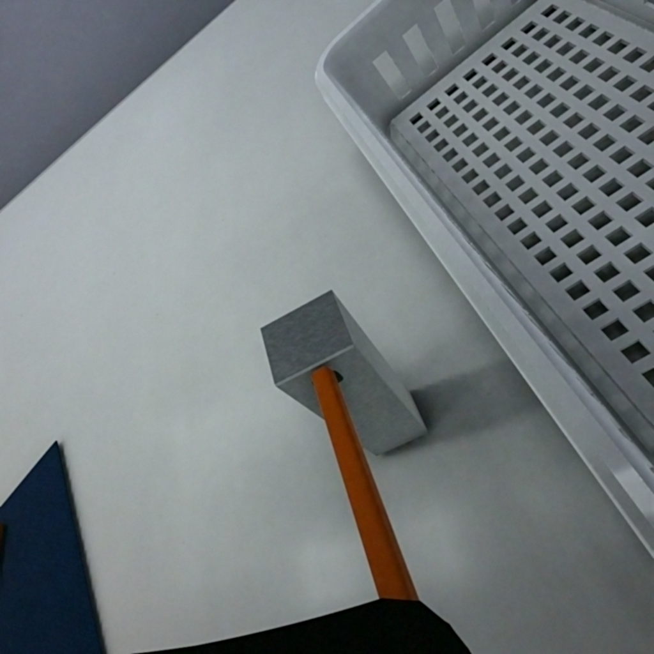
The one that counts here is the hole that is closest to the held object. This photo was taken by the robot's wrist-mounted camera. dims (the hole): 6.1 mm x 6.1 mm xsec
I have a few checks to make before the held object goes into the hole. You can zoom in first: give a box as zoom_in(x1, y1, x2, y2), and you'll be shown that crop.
zoom_in(220, 320, 440, 540)
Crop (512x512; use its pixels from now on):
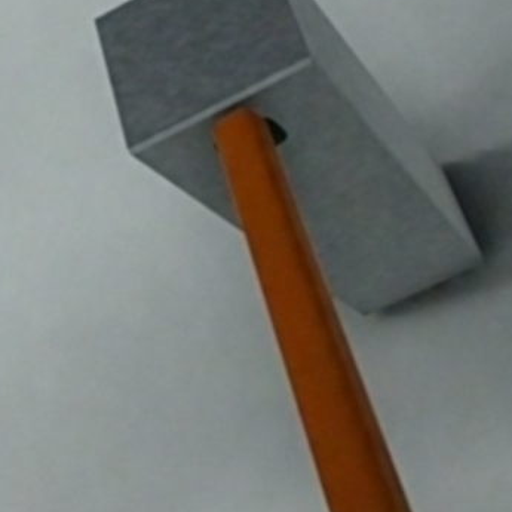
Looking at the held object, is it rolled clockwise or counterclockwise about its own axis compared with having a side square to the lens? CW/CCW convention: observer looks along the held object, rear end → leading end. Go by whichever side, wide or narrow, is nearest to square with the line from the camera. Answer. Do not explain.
Counterclockwise
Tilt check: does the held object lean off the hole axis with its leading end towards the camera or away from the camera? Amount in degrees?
1 degree away
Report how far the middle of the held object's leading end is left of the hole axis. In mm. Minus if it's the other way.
1
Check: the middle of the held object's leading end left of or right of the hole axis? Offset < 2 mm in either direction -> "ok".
ok
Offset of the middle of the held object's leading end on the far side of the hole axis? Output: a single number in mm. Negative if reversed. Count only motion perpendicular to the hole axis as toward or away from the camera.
-6
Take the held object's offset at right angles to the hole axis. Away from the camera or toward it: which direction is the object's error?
Toward the camera.
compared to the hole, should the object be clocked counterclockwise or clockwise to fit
clockwise
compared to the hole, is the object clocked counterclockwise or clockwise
counterclockwise
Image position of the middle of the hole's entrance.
(251, 140)
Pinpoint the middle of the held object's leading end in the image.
(237, 121)
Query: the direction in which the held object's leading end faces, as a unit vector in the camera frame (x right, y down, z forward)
[-0.29, -0.76, 0.59]
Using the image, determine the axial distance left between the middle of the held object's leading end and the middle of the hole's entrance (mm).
1
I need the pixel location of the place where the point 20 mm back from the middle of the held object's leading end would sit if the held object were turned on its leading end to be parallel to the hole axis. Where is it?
(312, 343)
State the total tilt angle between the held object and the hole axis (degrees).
1
